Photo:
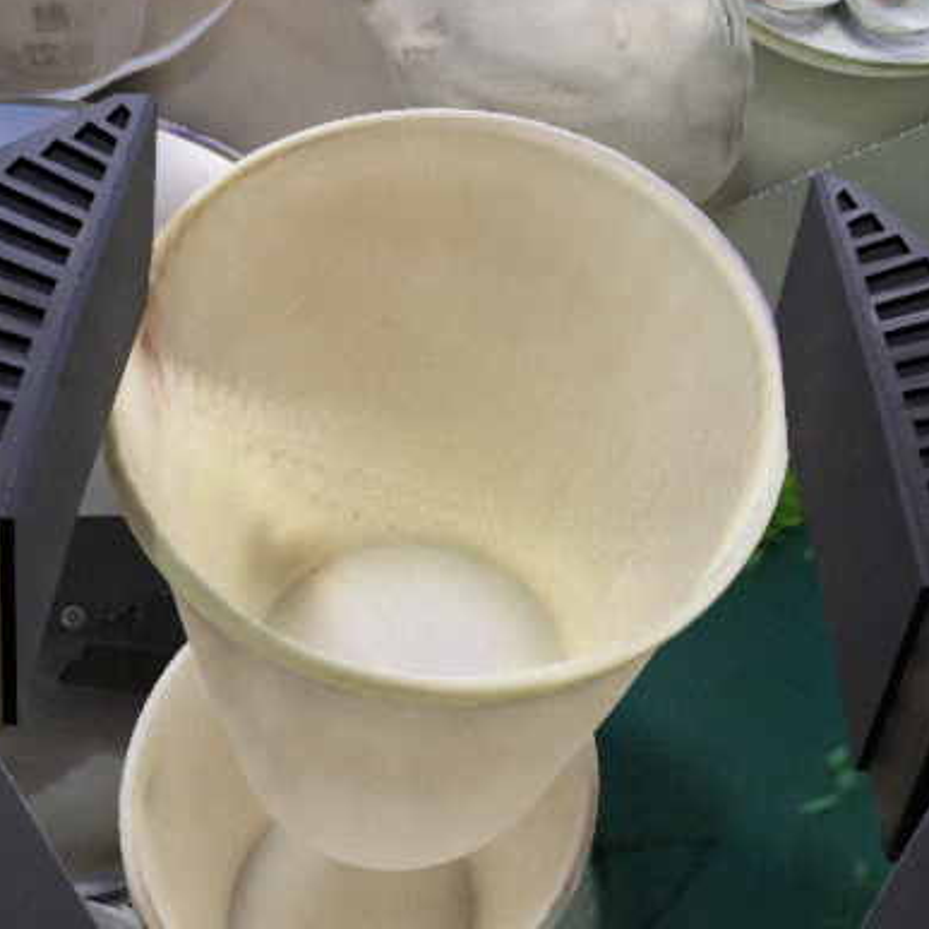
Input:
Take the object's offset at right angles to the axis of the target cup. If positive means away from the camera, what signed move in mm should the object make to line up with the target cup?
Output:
-4.3 mm
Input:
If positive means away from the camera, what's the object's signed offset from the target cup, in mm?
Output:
+4.3 mm
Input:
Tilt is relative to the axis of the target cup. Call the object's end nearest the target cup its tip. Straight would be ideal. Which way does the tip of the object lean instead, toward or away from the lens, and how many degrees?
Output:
Toward the lens, 3°
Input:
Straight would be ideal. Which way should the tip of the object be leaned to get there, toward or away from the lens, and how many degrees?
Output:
Away from the lens, 3°
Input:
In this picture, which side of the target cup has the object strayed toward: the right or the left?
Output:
It has strayed toward the right.
